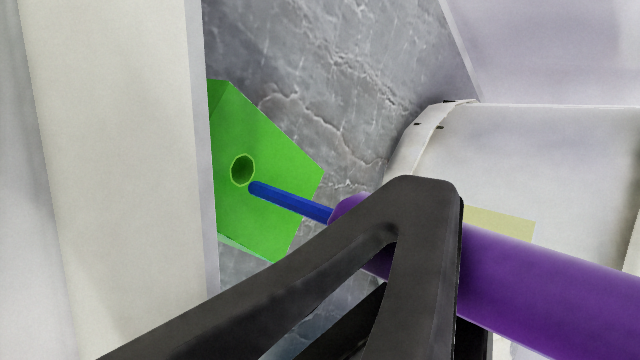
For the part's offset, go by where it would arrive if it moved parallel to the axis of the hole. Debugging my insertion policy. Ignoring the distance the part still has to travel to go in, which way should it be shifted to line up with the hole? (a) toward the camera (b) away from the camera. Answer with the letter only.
a
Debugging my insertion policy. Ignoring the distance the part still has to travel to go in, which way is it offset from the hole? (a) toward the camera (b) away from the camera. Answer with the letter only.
b
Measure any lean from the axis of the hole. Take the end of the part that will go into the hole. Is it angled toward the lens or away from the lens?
Away from the lens
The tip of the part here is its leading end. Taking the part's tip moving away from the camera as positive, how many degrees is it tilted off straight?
8°
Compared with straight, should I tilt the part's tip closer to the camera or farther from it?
Closer to the camera.
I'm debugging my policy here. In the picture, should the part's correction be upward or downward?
Upward
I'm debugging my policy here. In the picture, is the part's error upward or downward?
Downward
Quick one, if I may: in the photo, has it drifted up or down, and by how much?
Down, 4.5 mm
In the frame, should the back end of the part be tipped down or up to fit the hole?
up
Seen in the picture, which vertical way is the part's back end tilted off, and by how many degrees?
Down, 3°
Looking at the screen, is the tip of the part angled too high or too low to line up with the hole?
Too high
